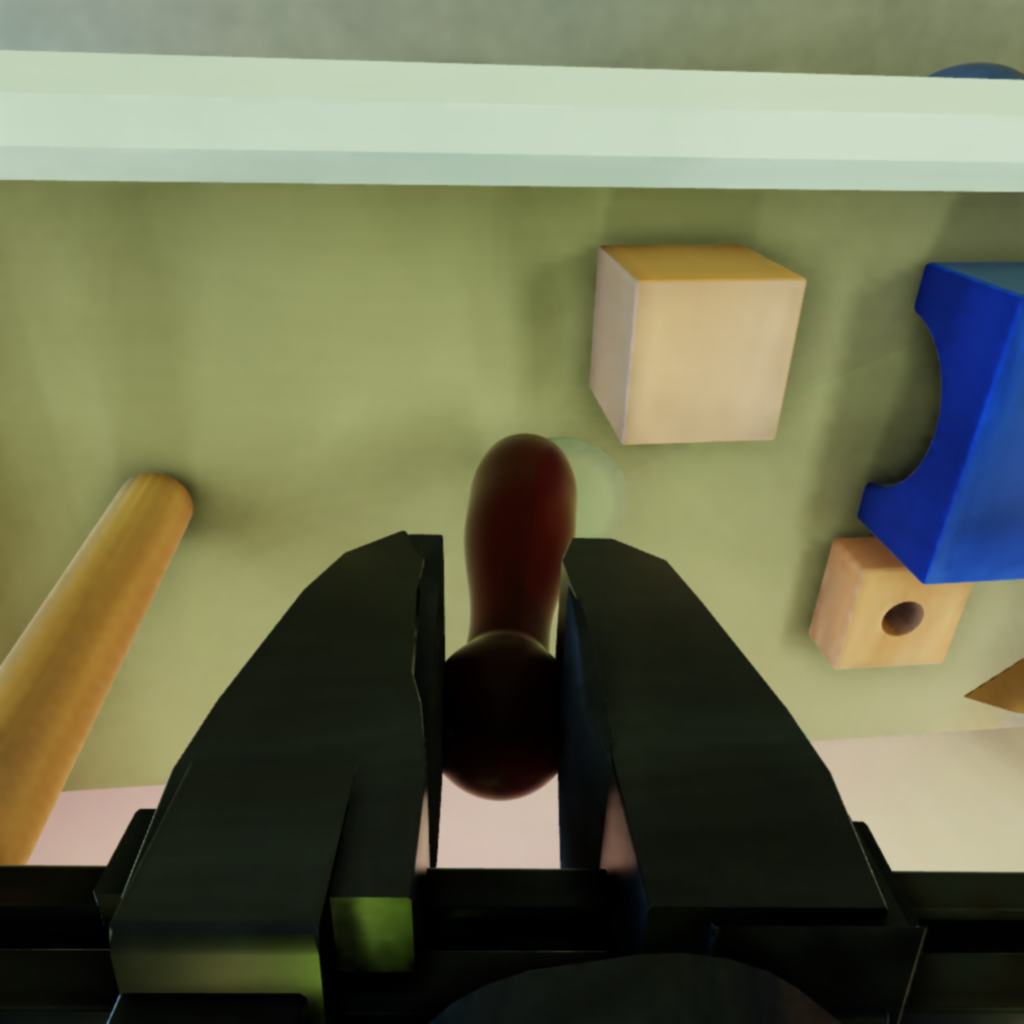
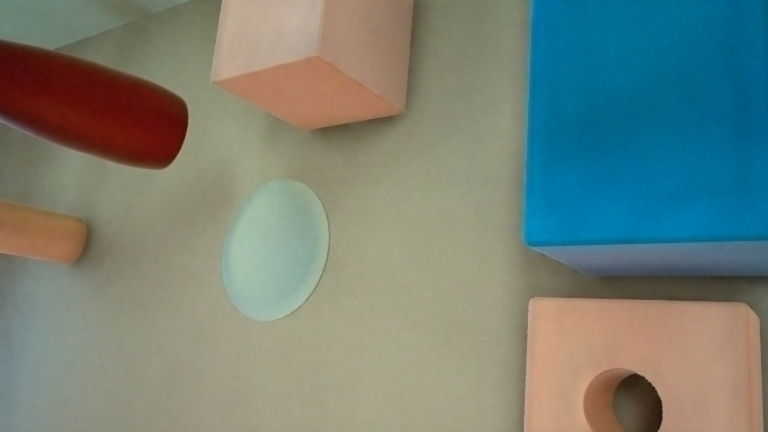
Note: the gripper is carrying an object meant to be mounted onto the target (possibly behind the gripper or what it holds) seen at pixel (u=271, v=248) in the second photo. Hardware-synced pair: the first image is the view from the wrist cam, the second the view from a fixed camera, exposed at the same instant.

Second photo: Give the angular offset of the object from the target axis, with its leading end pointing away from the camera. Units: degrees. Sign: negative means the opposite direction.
-9
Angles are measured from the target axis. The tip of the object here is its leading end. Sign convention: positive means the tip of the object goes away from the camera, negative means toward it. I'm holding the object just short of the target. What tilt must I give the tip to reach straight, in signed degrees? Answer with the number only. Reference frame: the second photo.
9
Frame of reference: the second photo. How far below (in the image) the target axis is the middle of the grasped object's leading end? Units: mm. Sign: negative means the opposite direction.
-17.4
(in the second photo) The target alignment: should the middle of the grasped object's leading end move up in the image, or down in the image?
down
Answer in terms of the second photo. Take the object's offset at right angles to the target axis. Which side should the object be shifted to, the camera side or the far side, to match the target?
The camera side, 16.1 mm.
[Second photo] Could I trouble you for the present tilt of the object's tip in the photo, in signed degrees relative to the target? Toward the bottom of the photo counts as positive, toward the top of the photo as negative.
-3°
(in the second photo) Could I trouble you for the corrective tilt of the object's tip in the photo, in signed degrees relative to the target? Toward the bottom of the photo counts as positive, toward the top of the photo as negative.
+3°
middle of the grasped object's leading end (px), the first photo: [525, 473]
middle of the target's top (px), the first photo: [555, 506]
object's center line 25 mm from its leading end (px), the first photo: [518, 544]
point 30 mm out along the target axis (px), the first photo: [579, 580]
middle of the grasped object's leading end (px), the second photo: [169, 133]
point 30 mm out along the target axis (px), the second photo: [166, 220]
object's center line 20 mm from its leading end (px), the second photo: [77, 103]
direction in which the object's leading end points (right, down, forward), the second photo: [0.69, 0.21, 0.69]
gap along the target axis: 25.0 mm
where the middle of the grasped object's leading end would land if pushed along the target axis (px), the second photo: [251, 166]
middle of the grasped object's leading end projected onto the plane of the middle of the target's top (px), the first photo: [511, 421]
